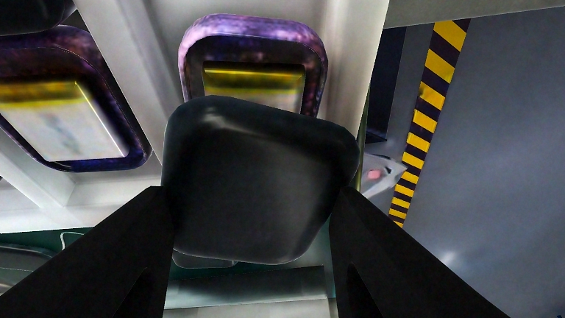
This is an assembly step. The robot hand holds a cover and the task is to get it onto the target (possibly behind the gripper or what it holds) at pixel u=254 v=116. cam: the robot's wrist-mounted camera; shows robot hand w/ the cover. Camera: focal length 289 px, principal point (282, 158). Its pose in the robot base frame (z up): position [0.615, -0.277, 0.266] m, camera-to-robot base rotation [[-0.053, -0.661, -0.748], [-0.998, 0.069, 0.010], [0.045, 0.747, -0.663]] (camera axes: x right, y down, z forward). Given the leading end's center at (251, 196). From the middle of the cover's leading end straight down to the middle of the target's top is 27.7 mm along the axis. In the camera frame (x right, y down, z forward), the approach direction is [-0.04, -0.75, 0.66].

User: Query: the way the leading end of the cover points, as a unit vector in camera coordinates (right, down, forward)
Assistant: [-0.06, -0.63, 0.77]
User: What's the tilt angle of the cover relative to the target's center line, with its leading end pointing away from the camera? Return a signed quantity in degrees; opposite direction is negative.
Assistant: 9
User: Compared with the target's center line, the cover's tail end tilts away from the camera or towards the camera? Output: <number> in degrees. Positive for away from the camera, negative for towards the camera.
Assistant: -9
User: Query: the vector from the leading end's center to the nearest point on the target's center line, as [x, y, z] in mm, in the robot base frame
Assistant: [0.0, 0.0, 0.0]
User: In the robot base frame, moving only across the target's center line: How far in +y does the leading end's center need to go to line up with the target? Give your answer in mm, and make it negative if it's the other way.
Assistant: 0.0
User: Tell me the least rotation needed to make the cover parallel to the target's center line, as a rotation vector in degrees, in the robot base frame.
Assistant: [-1, -9, 0]
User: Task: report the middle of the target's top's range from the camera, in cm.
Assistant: 8.4 cm
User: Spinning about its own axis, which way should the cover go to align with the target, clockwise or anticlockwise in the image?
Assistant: It should go anticlockwise.
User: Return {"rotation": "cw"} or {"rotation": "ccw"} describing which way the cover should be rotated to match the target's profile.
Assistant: {"rotation": "ccw"}
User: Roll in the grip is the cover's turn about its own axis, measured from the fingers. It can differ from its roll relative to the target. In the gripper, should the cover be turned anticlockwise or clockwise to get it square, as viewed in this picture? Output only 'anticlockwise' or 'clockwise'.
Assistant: anticlockwise
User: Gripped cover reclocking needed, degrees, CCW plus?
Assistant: +14°
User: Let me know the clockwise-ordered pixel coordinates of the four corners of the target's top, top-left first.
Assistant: (199, 68), (307, 73), (295, 152), (212, 150)
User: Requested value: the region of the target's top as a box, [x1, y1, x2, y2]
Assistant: [199, 68, 307, 152]
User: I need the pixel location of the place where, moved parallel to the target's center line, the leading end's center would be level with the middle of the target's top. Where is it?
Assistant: (254, 116)
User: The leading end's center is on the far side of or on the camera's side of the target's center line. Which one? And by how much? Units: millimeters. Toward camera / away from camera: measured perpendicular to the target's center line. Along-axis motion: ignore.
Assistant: 0.0 mm
